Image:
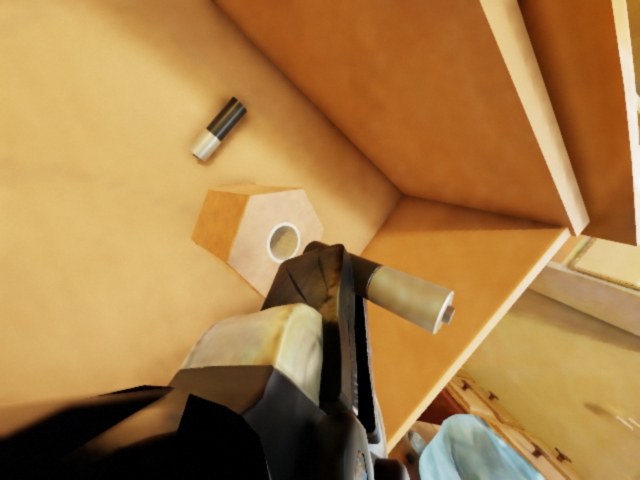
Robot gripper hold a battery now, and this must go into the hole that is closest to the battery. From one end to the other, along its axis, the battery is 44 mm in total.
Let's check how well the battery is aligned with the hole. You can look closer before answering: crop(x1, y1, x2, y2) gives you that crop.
crop(180, 130, 400, 350)
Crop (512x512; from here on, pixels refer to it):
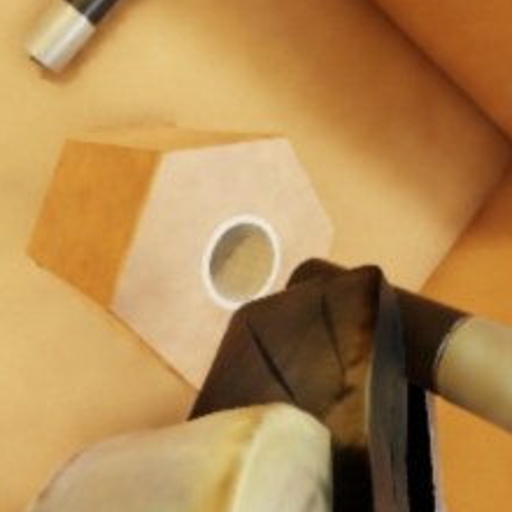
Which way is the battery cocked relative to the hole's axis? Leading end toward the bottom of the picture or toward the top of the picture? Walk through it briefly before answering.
Leading end at [307, 289]
30 mm back along its center line: [491, 372]
If it were straight, that would be at [494, 357]
The difference has a component of 14.7 px toward the bottom of the picture
At about 9.05 px/mm, that's 14.7 / 9.05 = 1.6 mm
Its back end leans asin(1.6 / 30) = 3° that way, so its leading end points toward the top of the picture
Answer: Up
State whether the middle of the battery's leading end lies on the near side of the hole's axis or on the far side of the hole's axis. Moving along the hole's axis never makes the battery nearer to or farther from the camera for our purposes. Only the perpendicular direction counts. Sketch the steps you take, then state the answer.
Leading end at [307, 289], hole at [243, 262]
Gap along the axis ≈ 23.5 mm
Pushed straight in, it lands at [219, 257]
Its miss has a component of 24.9 px to the near side
Scale that way ≈ 4.22 px/mm
Offset = 24.9 / 4.22 = 5.9 mm
Answer: Near side
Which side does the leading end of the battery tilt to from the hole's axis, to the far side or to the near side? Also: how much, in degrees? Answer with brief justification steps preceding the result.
Leading end at [307, 289]
30 mm back along its center line: [491, 372]
If it were straight, that would be at [494, 357]
The difference has a component of 1.7 px to the far side
At about 3.28 px/mm, that's 1.7 / 3.28 = 0.5 mm
Its back end leans asin(0.5 / 30) = 1° that way, so its leading end points to the near side
Answer: 1° to the near side
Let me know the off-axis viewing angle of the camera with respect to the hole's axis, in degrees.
39
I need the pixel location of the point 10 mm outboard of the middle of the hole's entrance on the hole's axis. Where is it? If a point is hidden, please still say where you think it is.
[277, 274]
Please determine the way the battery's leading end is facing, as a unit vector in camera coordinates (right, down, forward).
[-0.71, -0.26, 0.66]
